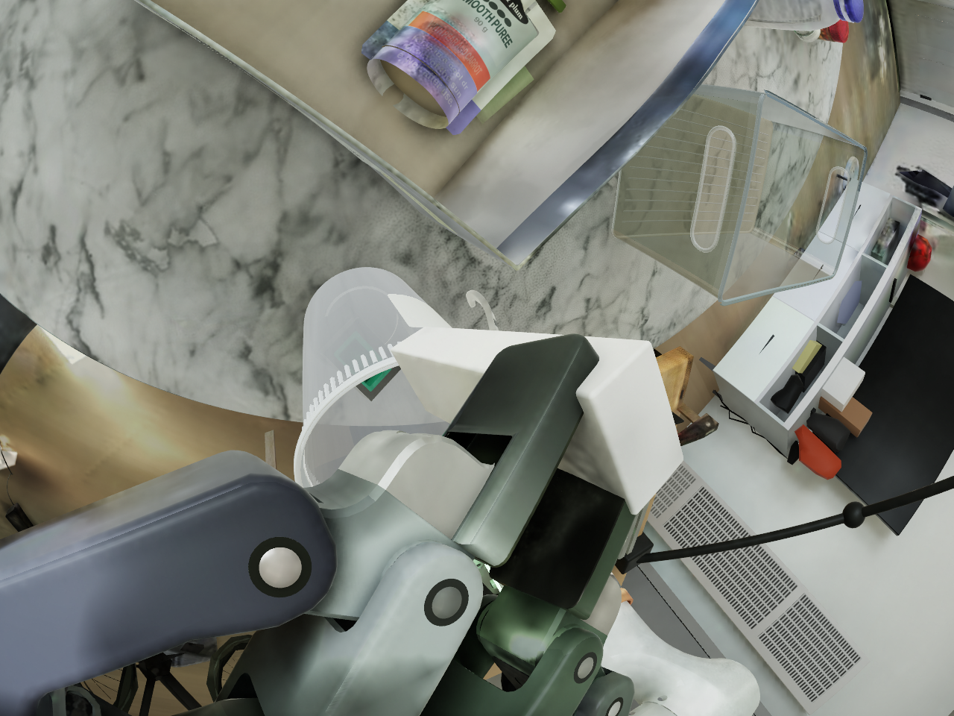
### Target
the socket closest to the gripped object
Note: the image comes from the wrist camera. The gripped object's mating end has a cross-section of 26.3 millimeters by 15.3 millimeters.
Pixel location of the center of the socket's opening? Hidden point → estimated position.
(363, 361)
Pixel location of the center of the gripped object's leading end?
(425, 369)
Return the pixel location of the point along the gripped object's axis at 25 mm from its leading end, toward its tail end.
(455, 378)
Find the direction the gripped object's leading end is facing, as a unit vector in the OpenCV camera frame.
[-0.47, -0.08, 0.88]
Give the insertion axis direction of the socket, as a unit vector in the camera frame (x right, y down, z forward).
[-0.49, -0.06, 0.87]
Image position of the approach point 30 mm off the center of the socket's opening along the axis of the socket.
(376, 365)
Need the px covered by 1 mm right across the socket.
1.6
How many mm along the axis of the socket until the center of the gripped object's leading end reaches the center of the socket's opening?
Hard to tell from nearly end-on: roughly 92 to 118 mm. A side view would settle it.
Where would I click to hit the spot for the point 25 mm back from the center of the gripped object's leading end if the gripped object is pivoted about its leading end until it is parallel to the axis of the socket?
(457, 376)
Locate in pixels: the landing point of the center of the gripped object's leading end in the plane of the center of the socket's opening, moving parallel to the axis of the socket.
(354, 353)
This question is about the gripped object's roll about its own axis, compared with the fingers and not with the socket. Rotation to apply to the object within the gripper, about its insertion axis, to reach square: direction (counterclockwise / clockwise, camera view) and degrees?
counterclockwise, 14.2°
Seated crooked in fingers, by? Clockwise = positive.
+14.2°
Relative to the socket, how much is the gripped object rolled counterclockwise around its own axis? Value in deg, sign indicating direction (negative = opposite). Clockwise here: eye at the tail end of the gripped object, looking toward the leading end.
-13.2
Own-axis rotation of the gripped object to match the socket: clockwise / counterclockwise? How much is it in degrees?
Counterclockwise, 13.2°
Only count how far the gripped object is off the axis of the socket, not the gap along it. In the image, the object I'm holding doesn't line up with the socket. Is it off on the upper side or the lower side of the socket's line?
upper
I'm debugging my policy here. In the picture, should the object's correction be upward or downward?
Downward
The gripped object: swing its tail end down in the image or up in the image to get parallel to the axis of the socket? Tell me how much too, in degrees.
Up, 1.2°
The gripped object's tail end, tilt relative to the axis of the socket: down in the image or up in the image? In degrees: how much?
Down, 1.2°
